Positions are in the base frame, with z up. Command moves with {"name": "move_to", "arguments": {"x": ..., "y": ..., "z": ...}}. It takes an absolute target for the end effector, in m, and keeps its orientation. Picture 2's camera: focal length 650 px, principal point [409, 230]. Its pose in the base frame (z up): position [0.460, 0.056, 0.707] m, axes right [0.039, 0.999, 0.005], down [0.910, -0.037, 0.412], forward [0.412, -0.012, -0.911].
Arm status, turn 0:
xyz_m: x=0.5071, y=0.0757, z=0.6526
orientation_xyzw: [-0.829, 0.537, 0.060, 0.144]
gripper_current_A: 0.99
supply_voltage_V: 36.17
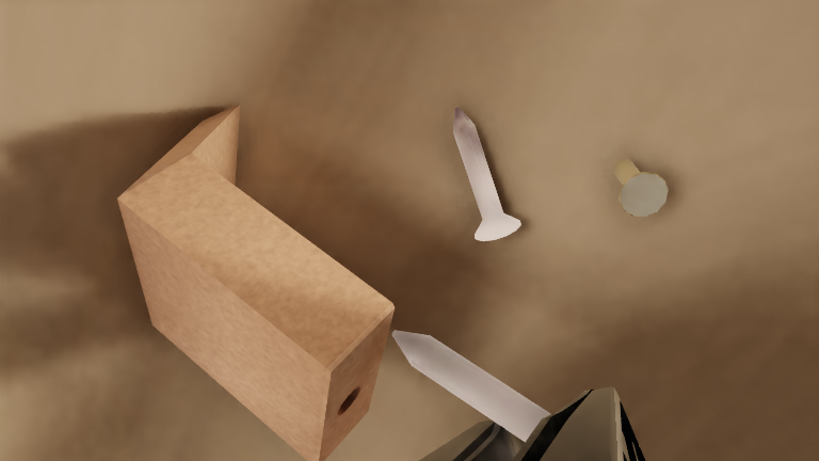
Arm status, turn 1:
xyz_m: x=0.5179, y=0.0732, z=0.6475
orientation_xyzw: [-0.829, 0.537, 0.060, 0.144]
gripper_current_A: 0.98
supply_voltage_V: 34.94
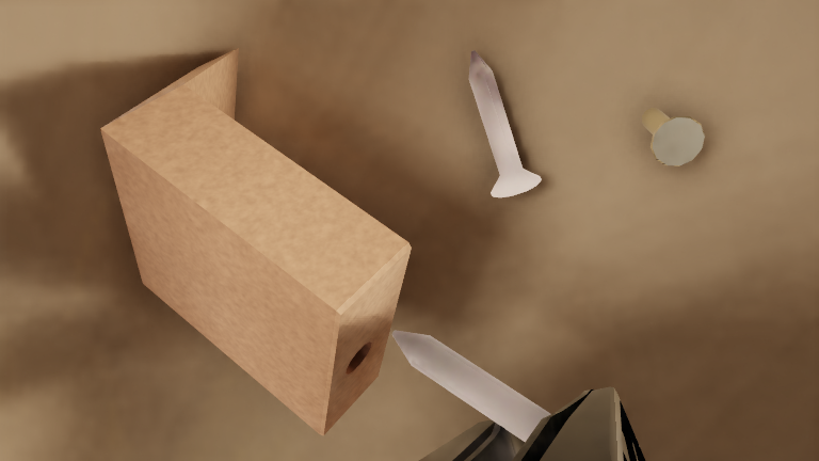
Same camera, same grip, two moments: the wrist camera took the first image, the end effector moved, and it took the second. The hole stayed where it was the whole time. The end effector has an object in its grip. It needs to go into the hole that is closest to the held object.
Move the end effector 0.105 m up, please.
{"name": "move_to", "arguments": {"x": 0.5179, "y": 0.0732, "z": 0.7525}}
